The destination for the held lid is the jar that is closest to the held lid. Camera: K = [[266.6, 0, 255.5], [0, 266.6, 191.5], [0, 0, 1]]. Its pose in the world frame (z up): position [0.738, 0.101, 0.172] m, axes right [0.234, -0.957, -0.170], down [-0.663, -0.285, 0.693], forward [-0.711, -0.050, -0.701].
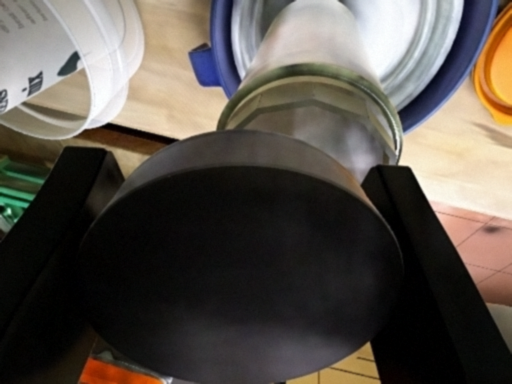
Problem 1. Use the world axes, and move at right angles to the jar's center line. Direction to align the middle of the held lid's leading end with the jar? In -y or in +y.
-y
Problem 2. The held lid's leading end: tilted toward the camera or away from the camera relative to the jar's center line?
Away
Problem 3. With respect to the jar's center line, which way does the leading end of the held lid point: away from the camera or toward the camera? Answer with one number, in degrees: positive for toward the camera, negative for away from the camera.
-14.9
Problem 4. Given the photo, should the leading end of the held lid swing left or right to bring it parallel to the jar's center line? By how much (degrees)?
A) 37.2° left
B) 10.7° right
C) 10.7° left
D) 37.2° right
B
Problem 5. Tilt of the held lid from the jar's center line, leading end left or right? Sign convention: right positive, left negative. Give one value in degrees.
-10.7
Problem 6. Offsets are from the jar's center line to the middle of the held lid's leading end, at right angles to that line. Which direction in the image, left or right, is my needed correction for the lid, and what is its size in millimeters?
Right, 9.9 mm
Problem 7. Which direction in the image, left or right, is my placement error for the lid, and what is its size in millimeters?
Left, 9.9 mm
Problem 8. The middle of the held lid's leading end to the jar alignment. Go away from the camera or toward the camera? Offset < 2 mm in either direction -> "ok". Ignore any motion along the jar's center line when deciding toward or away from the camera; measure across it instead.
ok
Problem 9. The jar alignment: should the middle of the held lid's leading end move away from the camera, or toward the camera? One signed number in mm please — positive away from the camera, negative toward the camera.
-0.5
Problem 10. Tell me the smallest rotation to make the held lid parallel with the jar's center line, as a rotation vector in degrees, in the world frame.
[-8, -17, 0]
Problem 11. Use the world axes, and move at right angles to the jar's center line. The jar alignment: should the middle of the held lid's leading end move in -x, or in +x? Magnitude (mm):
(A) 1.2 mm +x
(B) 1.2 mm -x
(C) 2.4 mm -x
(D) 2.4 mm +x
D
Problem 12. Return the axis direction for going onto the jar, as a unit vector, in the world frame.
[0.00, 0.00, -1.00]
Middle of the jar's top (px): (300, 183)
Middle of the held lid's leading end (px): (243, 253)
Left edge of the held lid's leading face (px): (110, 247)
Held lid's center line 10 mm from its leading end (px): (242, 296)
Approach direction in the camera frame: [0.17, -0.69, 0.70]
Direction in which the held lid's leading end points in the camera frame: [-0.04, -0.51, 0.86]
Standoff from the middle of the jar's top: 22.2 mm
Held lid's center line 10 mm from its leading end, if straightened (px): (231, 304)
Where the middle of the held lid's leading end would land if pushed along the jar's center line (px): (261, 179)
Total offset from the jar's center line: 9.9 mm
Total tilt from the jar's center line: 18.3°
